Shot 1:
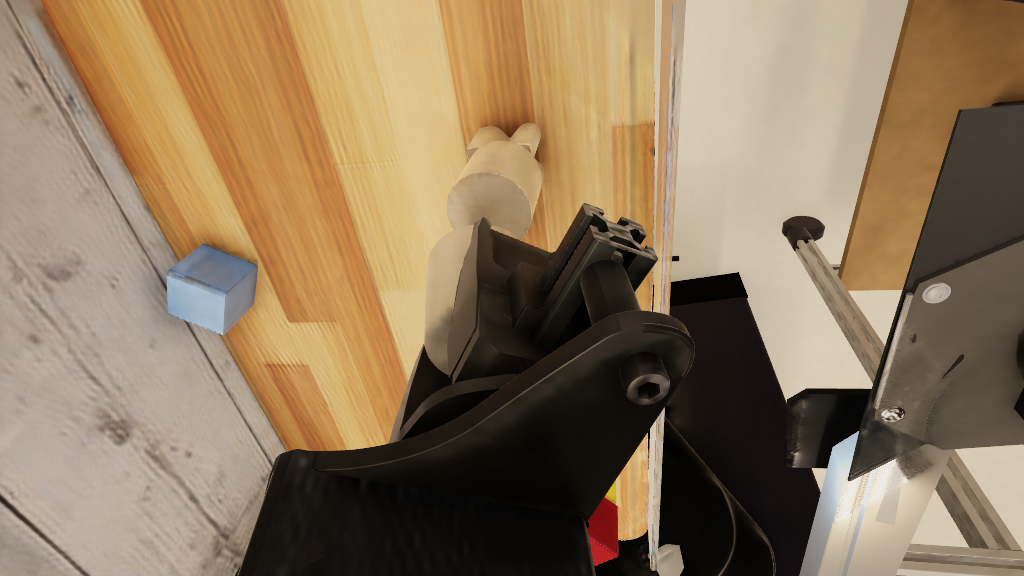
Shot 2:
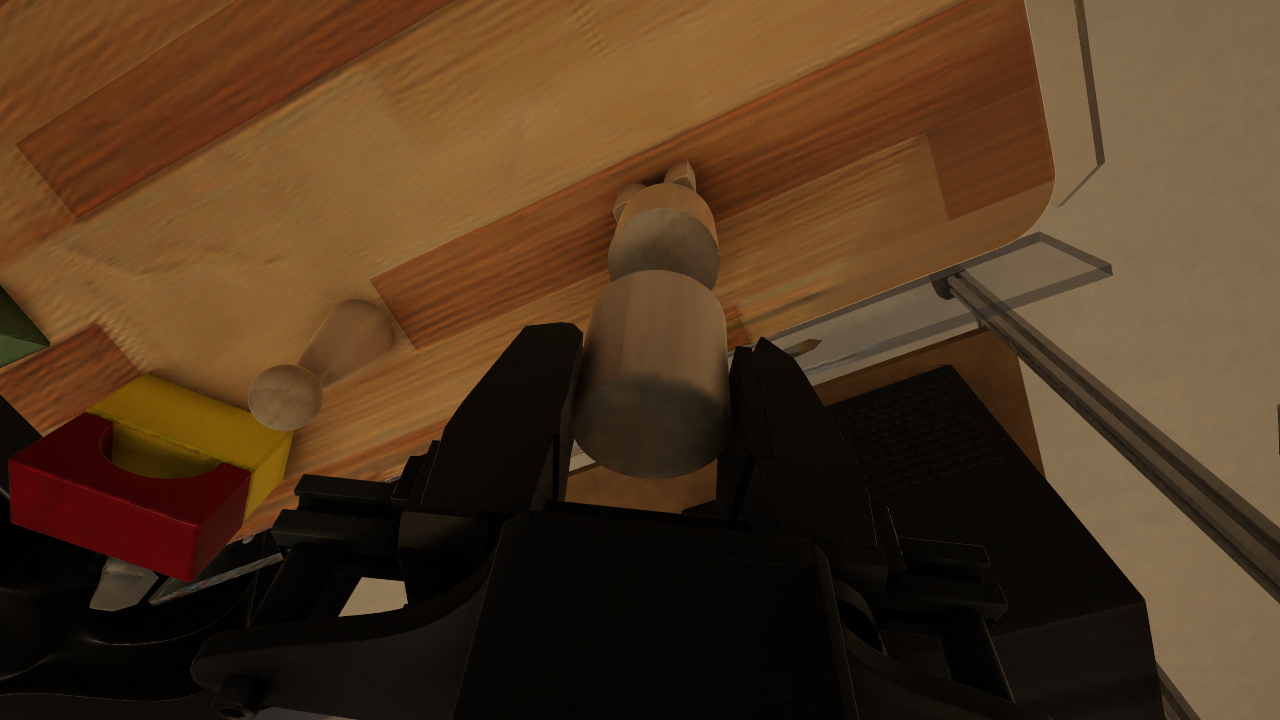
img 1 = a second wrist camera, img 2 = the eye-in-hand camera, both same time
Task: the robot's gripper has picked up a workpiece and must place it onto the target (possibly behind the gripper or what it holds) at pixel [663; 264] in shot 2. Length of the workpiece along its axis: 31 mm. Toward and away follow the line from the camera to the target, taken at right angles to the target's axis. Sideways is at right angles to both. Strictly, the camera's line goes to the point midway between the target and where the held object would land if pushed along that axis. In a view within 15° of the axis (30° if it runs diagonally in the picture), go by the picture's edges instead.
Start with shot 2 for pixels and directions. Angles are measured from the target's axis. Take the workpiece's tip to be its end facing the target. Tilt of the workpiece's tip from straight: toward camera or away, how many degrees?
Toward, 16°
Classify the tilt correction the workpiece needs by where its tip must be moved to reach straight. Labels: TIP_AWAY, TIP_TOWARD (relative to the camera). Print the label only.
TIP_AWAY
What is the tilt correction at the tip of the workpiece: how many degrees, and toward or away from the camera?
16° away from the camera
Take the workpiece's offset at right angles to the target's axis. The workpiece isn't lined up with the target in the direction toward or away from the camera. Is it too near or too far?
Too far
